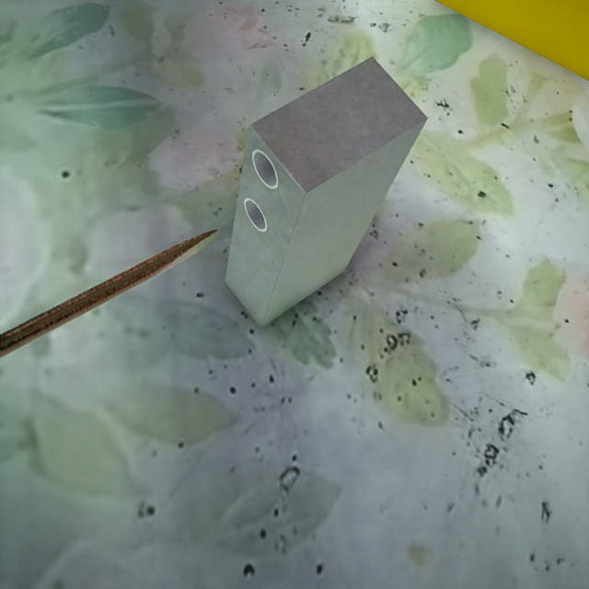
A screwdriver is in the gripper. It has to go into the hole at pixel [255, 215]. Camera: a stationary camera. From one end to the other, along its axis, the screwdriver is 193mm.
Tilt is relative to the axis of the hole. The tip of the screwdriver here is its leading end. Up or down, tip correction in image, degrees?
Up 4°

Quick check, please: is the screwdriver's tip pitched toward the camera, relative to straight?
No

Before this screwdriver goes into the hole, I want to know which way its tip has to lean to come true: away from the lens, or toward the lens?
Toward the lens

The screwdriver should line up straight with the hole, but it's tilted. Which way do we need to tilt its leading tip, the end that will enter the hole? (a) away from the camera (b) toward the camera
b

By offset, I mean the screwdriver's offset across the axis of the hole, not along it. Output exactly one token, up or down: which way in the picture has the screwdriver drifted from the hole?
up

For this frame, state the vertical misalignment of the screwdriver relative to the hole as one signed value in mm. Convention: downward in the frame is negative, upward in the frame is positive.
+1.3 mm

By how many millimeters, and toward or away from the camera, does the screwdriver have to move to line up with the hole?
9.1 mm away from the camera.

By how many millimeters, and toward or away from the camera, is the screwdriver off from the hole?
9.1 mm toward the camera.
